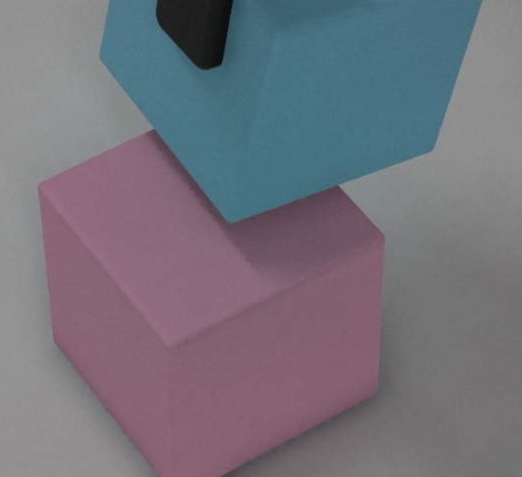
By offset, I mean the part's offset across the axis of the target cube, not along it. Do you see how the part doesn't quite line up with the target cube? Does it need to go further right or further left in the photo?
It needs to go further left.

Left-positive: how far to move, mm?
14 mm

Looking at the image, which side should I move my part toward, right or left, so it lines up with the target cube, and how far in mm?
Left, 14 mm

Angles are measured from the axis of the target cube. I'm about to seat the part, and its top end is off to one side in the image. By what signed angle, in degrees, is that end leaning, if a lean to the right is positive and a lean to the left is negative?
11°

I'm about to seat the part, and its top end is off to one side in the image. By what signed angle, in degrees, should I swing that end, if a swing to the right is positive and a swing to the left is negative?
-11°

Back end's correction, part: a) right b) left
b

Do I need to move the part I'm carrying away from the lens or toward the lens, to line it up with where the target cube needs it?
I need to move it toward the lens.
